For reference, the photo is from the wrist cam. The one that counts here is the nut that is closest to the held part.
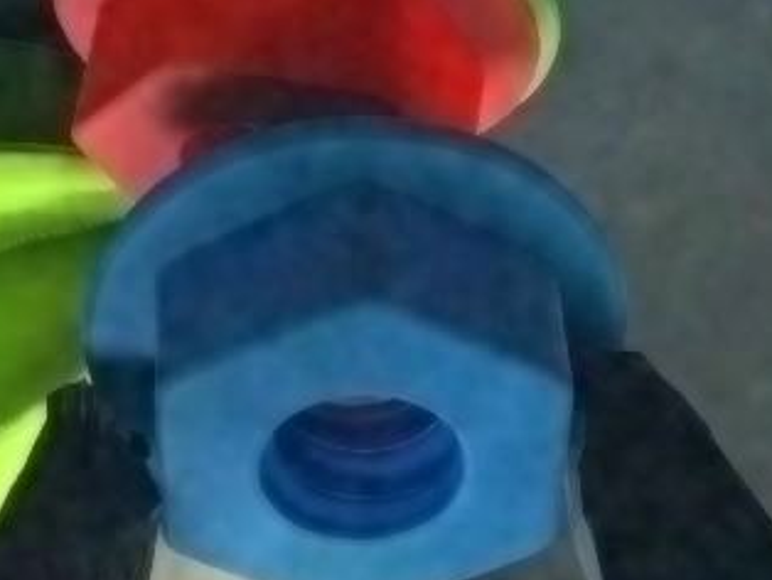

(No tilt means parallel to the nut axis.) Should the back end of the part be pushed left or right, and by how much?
Left, 8°

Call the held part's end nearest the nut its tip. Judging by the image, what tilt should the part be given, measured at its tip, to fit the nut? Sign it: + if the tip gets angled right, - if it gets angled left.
8°

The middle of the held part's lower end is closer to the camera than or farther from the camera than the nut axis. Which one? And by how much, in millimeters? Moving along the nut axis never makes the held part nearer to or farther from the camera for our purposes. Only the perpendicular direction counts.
3 mm closer

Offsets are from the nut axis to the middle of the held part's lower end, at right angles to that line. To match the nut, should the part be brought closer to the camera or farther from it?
Farther

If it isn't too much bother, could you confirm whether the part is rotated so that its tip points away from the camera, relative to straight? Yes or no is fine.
Yes

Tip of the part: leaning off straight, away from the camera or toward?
Away

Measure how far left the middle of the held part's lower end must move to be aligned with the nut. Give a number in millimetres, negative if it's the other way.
7

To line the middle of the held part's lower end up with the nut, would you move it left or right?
Left
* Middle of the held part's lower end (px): (353,322)
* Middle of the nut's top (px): (265,173)
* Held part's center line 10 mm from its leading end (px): (360,434)
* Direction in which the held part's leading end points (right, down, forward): [-0.01, -0.62, 0.79]
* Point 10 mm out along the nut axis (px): (241,305)
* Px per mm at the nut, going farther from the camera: 6.9
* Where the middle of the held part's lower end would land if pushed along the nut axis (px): (376,171)
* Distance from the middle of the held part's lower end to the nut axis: 8 mm
